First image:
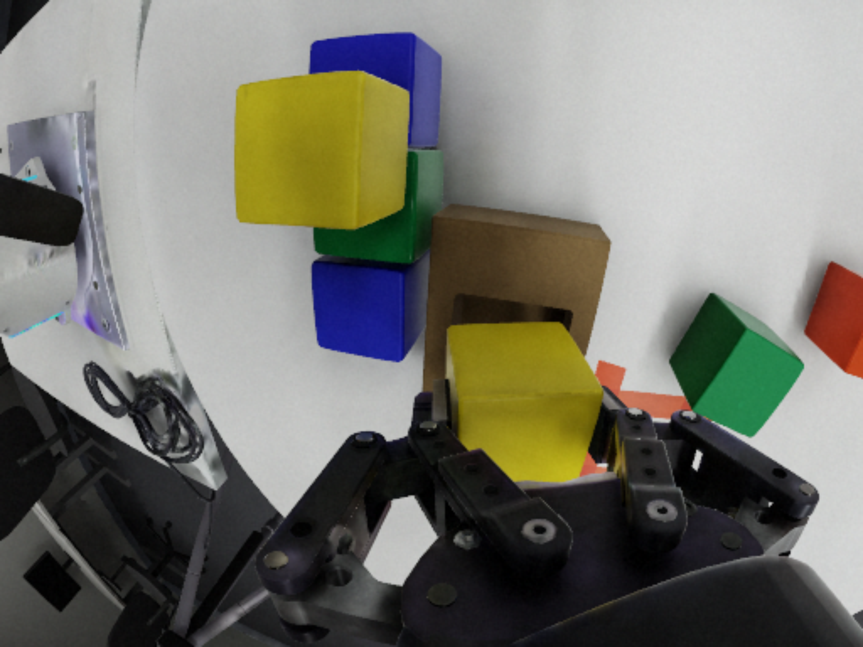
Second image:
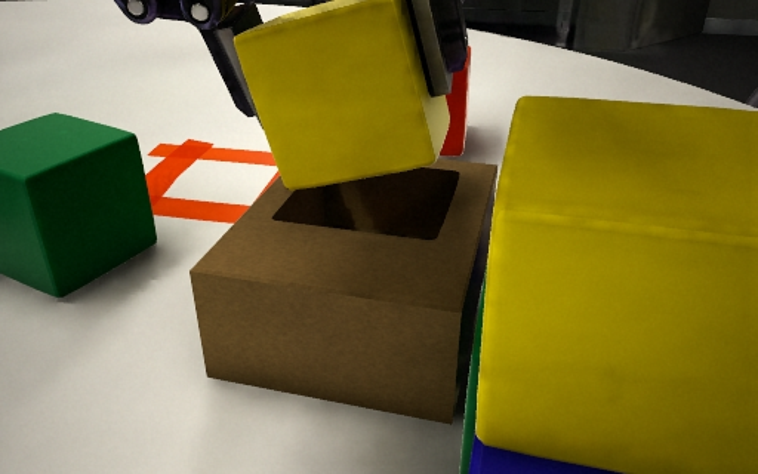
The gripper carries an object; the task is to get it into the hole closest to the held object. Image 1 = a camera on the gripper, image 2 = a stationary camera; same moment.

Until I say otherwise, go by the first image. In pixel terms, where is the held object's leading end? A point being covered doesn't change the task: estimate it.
[501, 370]
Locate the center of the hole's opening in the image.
[505, 353]
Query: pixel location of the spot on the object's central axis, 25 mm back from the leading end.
[511, 406]
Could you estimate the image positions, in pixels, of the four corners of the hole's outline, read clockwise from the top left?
[454, 291], [573, 311], [550, 408], [445, 389]
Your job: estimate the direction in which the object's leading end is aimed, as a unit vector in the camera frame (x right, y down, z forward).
[-0.01, -0.47, 0.88]
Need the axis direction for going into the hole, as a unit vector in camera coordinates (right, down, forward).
[0.26, -0.41, 0.88]
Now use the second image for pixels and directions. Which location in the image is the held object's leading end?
[374, 154]
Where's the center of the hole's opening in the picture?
[373, 193]
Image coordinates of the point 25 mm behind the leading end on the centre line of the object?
[355, 82]
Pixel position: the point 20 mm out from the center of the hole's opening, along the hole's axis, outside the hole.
[373, 140]
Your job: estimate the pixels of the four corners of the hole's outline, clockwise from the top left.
[323, 156], [462, 171], [436, 241], [269, 219]
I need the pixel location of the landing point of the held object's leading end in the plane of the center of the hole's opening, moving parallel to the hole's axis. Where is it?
[374, 193]
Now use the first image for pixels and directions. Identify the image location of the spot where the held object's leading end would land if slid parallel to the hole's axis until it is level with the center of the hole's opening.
[504, 354]
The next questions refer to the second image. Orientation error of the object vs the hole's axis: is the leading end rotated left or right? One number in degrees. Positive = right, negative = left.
14
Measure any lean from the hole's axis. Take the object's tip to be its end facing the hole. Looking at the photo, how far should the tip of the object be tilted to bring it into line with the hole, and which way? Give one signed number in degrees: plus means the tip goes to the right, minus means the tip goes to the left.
-14°
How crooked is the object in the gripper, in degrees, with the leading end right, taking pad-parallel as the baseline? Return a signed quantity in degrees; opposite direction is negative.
0
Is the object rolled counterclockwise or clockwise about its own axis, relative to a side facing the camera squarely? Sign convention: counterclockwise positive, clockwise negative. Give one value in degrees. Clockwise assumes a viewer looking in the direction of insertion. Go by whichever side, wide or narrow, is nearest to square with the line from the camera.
-16
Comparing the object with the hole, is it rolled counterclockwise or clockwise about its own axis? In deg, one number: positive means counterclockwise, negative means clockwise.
4
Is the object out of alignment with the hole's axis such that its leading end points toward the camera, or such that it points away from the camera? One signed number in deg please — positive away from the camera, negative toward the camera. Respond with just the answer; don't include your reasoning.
-6
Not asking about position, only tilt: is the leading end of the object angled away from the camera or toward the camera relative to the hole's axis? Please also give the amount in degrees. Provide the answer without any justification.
Toward, 6°
